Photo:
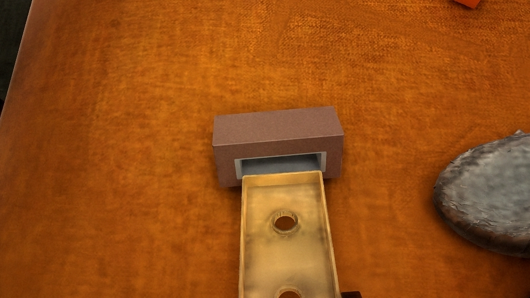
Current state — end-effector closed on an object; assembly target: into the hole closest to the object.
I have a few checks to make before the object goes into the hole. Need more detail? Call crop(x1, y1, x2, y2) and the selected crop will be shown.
crop(110, 38, 370, 298)
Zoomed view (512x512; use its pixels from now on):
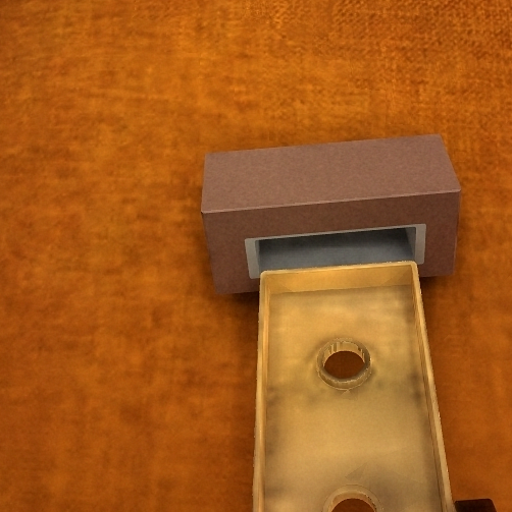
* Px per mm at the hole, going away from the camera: 2.8

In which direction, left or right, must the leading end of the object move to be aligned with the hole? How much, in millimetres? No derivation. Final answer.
0 mm

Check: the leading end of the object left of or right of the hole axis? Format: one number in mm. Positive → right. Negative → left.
0

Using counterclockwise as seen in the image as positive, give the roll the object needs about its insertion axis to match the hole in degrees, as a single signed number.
-2.2

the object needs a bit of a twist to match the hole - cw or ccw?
cw
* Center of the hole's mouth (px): (336, 251)
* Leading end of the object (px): (338, 276)

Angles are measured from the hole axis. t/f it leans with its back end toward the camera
false
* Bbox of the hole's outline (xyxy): [254, 226, 416, 275]
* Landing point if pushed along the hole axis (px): (335, 250)

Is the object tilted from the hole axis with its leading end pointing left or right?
Right

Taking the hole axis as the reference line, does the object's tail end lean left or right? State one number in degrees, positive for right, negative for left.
-4.0
